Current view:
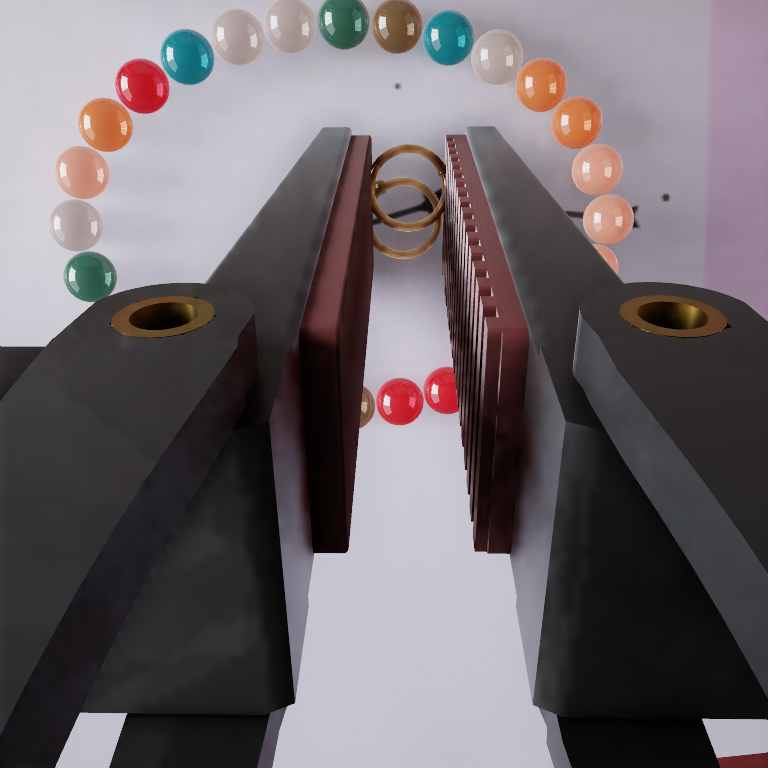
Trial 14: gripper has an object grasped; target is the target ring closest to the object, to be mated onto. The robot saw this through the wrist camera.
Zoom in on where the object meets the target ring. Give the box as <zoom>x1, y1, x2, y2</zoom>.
<zoom>320, 50, 540, 270</zoom>
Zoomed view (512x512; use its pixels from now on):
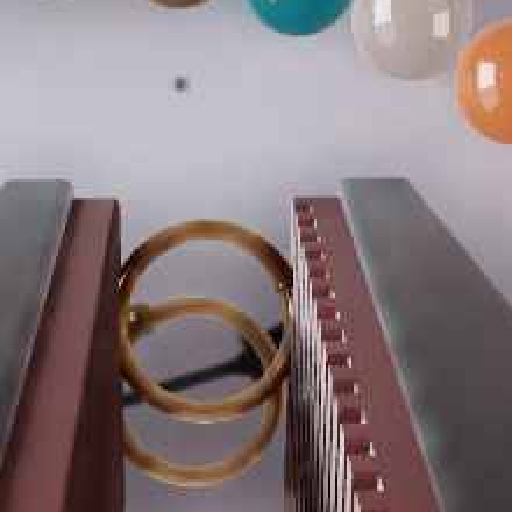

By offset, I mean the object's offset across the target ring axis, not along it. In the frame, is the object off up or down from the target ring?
up

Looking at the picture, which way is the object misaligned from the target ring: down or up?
Up

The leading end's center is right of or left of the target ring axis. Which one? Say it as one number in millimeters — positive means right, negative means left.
+0.9

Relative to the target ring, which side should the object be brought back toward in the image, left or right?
Left
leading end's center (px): x=210, y=319
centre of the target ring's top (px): x=191, y=386
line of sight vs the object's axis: 1°
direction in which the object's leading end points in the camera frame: [0.02, -0.24, 0.97]

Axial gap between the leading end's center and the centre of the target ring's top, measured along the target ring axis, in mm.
Unclear from nearly end-on: roughly 0 to 11 mm. A look from the side would help.
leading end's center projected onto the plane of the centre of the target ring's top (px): x=204, y=322
